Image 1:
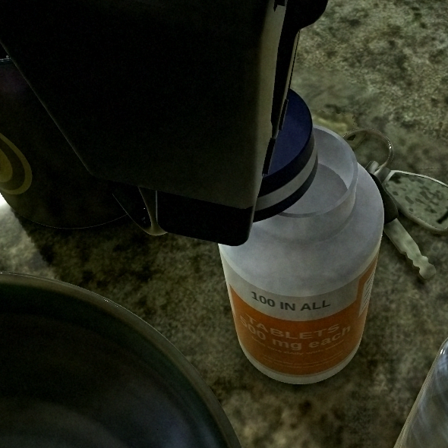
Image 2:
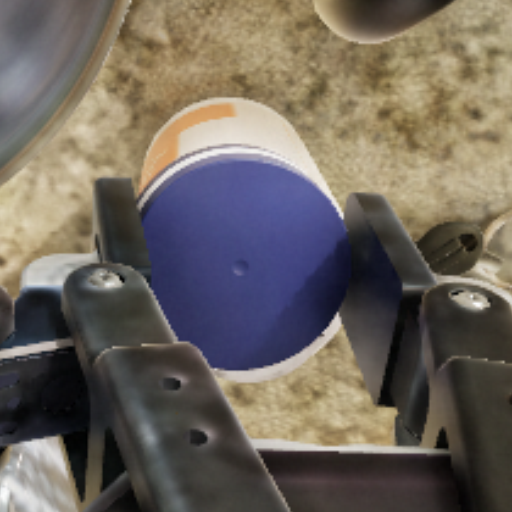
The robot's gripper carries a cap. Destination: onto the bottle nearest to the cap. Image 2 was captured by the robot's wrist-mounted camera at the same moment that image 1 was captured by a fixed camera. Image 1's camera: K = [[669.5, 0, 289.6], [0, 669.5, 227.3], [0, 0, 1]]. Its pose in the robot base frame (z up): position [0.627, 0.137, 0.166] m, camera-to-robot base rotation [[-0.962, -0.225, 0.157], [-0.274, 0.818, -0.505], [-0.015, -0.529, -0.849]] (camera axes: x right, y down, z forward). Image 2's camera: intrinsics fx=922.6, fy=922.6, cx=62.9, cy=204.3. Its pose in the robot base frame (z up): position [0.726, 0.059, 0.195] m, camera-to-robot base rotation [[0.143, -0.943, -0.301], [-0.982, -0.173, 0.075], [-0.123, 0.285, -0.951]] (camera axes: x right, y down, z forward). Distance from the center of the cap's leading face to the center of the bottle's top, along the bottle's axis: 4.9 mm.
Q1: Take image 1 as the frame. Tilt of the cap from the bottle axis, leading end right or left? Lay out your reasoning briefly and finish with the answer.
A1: Leading end at (240, 165)
10 mm back along its center line: (234, 137)
If it were straight, that would be at (237, 140)
The difference has a component of 2.5 px left
At about 4.06 px/mm, that's 2.5 / 4.06 = 0.6 mm
Its back end leans asin(0.6 / 10) = 3° that way, so its leading end points right
Answer: Right
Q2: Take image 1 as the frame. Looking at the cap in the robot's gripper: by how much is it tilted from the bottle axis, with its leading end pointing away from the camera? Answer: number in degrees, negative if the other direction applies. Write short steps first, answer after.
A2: If it were straight, the cap would be seen about 38° from end-on
It's seen about 44° from end-on
Its back end leans 44 - 38 = 6° away from the camera, so its leading end points toward the camera
Answer: -6
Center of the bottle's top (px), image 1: (298, 168)
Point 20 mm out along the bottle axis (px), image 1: (298, 118)
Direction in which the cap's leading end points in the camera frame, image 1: [0.08, 0.62, 0.78]
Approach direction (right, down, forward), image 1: [0.01, 0.53, 0.85]
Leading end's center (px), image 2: (228, 248)
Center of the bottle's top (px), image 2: (247, 310)
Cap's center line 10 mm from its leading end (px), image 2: (237, 262)
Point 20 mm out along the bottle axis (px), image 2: (255, 354)
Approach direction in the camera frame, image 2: [0.12, -0.28, 0.95]
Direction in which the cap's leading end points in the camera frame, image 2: [0.02, -0.21, 0.98]
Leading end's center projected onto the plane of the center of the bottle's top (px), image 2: (227, 240)
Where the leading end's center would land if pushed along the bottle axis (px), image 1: (242, 176)
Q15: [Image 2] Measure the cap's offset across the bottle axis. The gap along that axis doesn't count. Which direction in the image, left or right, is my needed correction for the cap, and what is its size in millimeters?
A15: Right, 1.7 mm
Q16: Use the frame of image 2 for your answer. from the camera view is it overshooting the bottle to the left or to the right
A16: to the left
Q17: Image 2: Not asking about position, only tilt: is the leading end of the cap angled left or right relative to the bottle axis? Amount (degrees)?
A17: Left, 7°
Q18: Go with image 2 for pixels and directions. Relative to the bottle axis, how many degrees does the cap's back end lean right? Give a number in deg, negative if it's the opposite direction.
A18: 7
